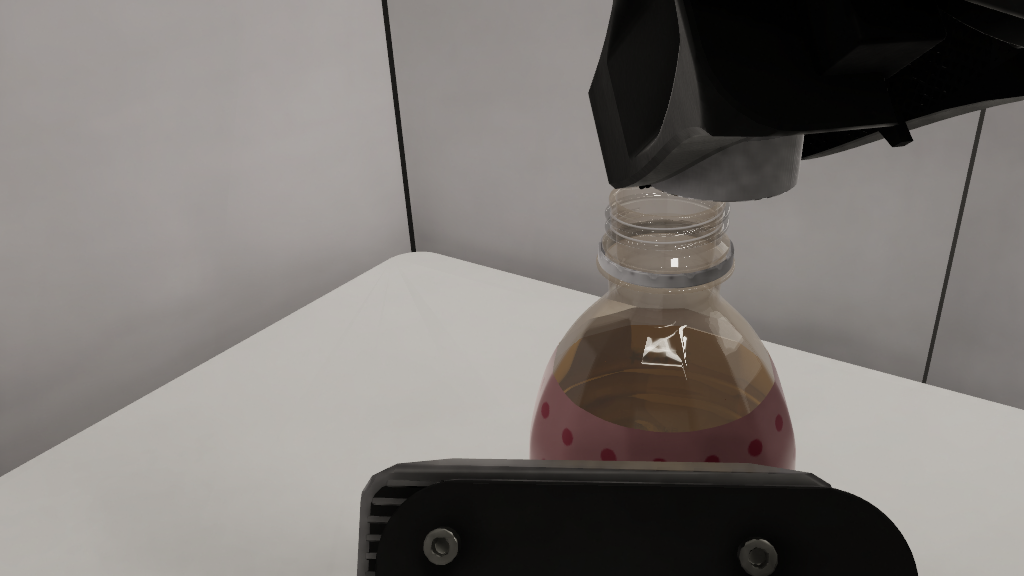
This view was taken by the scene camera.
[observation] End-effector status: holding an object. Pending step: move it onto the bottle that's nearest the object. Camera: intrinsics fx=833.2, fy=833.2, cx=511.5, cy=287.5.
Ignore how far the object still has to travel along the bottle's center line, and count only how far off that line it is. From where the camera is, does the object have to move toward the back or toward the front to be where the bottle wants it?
back
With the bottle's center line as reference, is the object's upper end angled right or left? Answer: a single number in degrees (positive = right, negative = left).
1
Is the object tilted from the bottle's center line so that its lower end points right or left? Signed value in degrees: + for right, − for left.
-1
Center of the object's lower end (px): (717, 174)
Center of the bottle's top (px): (666, 194)
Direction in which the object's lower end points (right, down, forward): [0.03, 0.89, 0.45]
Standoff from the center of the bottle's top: 0.0094 m
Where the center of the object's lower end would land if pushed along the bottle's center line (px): (714, 219)
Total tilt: 2°
